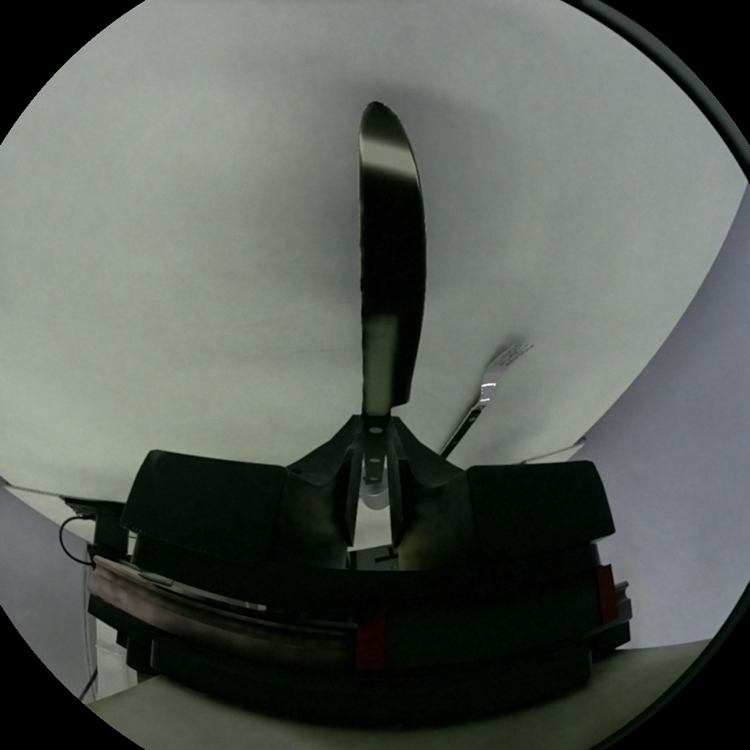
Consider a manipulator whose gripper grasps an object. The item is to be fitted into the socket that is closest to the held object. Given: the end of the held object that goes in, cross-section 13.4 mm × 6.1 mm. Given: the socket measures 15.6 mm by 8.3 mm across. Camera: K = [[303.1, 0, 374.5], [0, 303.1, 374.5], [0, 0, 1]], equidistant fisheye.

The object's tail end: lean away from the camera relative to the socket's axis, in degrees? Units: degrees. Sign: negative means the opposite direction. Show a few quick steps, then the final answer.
Leading end at (373, 479)
50 mm back along its center line: (374, 460)
If it were straight, that would be at (367, 452)
The difference has a component of 9.1 px towards the camera
At about 1.37 px/mm, that's 9.1 / 1.37 = 6.6 mm
Its tail end leans asin(6.6 / 50) = 8° that way, so its leading end points away from the camera
=> -8
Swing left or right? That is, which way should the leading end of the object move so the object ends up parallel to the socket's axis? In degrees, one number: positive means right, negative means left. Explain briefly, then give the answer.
Leading end at (373, 479)
50 mm back along its center line: (374, 460)
If it were straight, that would be at (367, 452)
The difference has a component of 5.5 px right
At about 1.55 px/mm, that's 5.5 / 1.55 = 3.5 mm
Its tail end leans asin(3.5 / 50) = 4° that way, so its leading end points left
=> 4
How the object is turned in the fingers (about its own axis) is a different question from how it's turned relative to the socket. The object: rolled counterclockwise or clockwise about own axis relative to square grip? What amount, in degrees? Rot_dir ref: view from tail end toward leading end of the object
0 degrees
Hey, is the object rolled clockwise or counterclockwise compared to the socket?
clockwise
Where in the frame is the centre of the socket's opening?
(373, 479)
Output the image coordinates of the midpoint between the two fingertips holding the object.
(376, 412)
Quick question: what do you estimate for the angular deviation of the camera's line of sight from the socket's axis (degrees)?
22
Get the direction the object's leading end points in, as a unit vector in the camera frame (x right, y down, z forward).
[-0.02, 0.56, 0.83]
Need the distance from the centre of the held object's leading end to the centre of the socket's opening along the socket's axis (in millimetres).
2.2
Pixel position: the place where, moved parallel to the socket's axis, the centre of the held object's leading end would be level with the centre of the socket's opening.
(374, 480)
